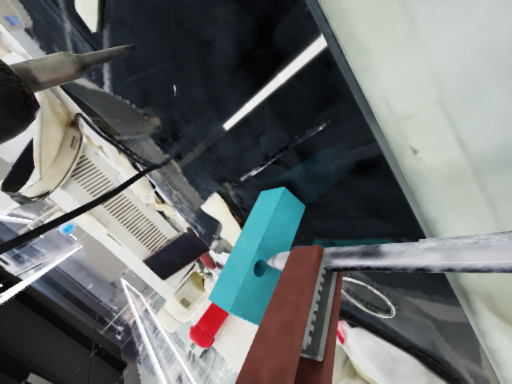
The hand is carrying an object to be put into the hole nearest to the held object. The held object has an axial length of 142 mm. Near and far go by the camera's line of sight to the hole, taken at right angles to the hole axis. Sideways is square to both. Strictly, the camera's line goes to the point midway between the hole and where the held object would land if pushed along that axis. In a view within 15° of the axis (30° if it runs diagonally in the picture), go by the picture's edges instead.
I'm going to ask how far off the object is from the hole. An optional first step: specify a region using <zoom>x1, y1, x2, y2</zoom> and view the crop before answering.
<zoom>220, 210, 320, 310</zoom>
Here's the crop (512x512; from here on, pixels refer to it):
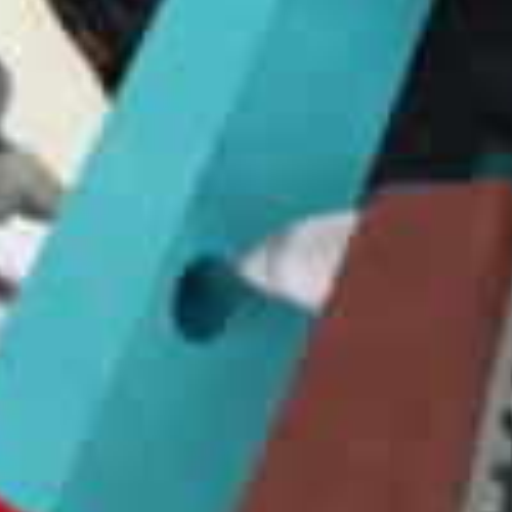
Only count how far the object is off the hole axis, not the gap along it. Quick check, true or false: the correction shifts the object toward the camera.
True
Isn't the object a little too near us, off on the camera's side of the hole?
No
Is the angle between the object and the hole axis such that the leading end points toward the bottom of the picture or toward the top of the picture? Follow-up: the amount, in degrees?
down, 9 deg
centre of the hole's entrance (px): (205, 298)
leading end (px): (240, 266)
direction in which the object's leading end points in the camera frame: [-0.58, 0.28, 0.77]
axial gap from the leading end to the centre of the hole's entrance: 3 mm
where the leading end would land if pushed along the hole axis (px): (228, 263)
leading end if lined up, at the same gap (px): (217, 301)
